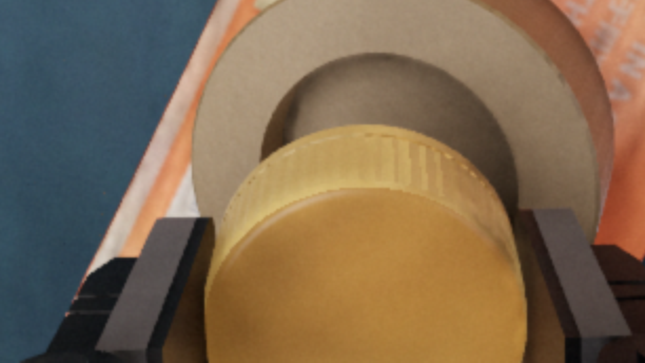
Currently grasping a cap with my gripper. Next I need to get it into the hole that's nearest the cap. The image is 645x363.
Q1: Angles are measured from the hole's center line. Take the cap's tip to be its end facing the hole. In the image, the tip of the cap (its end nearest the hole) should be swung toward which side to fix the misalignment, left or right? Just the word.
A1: right
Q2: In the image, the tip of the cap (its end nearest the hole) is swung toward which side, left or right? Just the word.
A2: left
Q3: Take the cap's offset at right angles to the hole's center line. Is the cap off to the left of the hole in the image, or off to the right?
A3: It's off to the right.
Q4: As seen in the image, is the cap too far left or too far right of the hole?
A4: Too far right
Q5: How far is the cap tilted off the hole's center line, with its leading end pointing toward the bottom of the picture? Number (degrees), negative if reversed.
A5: -6
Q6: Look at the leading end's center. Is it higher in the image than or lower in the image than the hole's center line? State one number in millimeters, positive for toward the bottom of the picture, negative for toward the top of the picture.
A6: 0.2
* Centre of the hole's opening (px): (385, 183)
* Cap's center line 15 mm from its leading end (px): (365, 324)
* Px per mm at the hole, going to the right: 6.2
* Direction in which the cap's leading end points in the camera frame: [-0.02, -0.29, 0.96]
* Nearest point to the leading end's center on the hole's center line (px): (330, 255)
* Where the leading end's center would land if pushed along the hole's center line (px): (416, 187)
